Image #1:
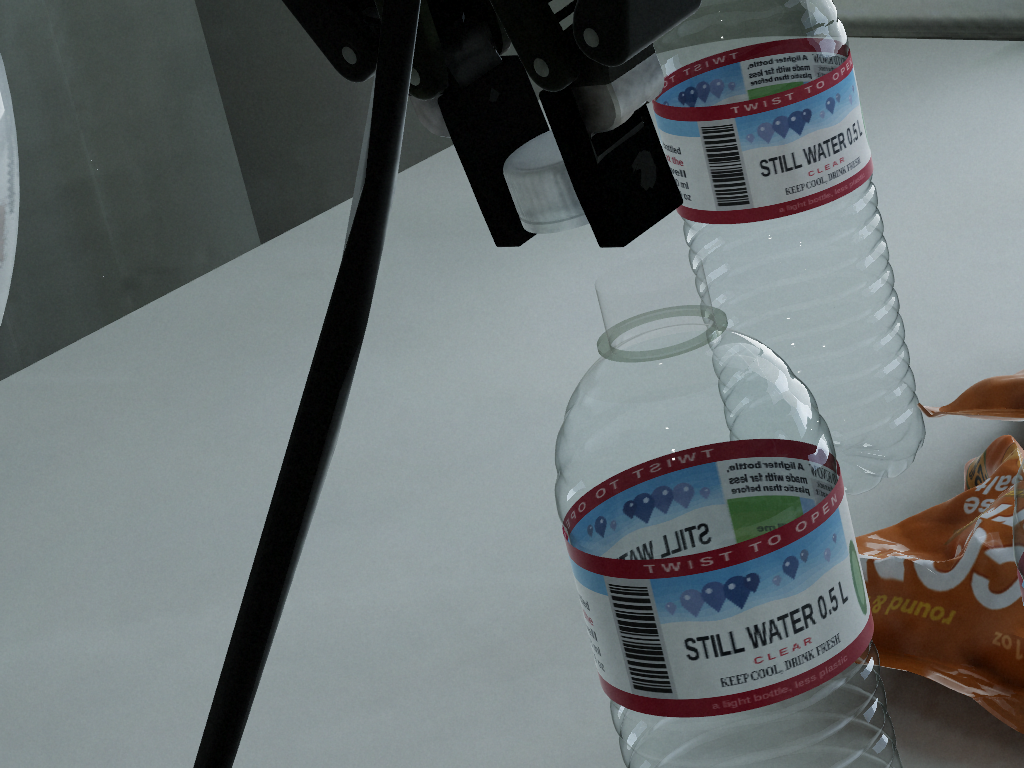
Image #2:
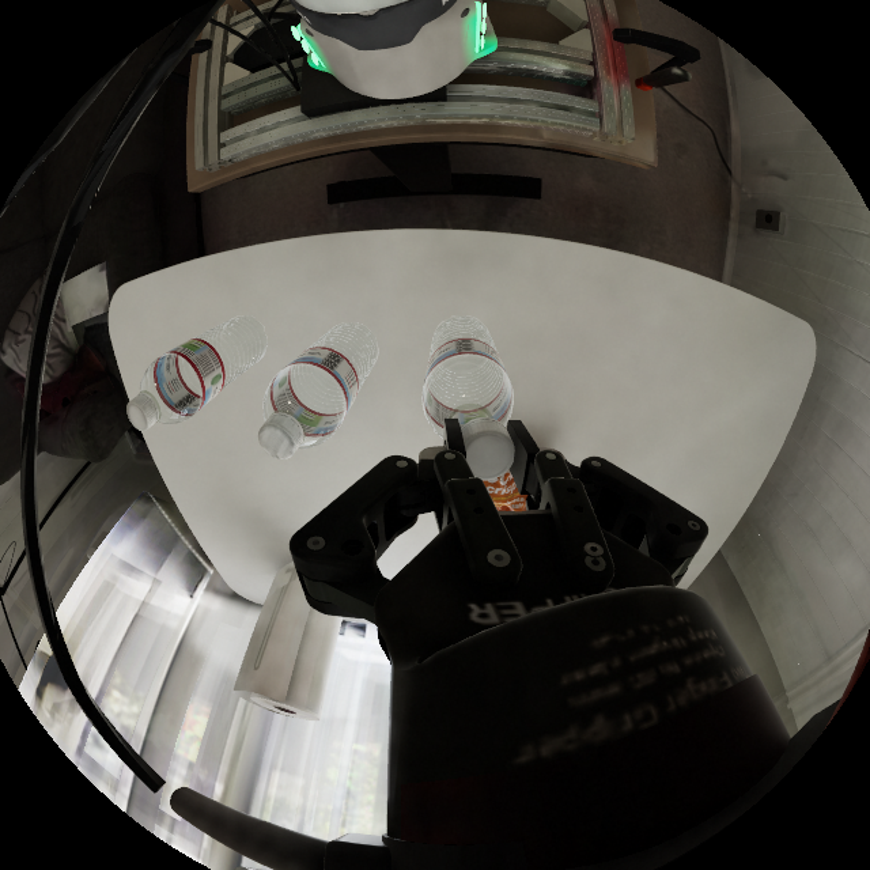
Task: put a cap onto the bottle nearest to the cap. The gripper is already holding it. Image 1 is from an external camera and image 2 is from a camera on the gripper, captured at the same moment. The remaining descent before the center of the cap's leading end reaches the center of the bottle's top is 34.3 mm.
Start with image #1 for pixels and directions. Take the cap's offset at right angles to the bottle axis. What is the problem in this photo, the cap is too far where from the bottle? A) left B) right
A
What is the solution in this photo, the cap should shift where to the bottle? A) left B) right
B
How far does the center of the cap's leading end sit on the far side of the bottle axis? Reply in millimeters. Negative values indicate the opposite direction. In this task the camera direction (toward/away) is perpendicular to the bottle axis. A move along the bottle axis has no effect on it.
-4.8
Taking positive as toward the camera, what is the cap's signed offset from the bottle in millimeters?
+4.8 mm
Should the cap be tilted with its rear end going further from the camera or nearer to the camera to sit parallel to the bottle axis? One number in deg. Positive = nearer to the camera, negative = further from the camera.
-1.7
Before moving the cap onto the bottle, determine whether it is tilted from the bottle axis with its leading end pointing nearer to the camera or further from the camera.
further
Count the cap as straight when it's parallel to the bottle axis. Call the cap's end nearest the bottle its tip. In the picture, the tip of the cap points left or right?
right
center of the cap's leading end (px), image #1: [582, 203]
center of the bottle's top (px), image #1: [661, 329]
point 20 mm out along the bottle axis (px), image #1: [642, 246]
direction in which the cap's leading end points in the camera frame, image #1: [0.35, 0.87, 0.36]
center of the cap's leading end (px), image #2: [482, 442]
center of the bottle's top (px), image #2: [470, 426]
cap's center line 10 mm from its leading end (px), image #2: [485, 452]
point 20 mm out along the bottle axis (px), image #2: [472, 444]
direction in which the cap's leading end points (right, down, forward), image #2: [-0.02, -0.44, 0.90]
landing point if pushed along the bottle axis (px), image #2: [478, 410]
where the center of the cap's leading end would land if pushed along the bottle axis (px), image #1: [616, 347]
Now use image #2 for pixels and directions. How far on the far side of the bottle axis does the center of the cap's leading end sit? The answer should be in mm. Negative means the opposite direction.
-10.0
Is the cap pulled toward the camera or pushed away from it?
pulled
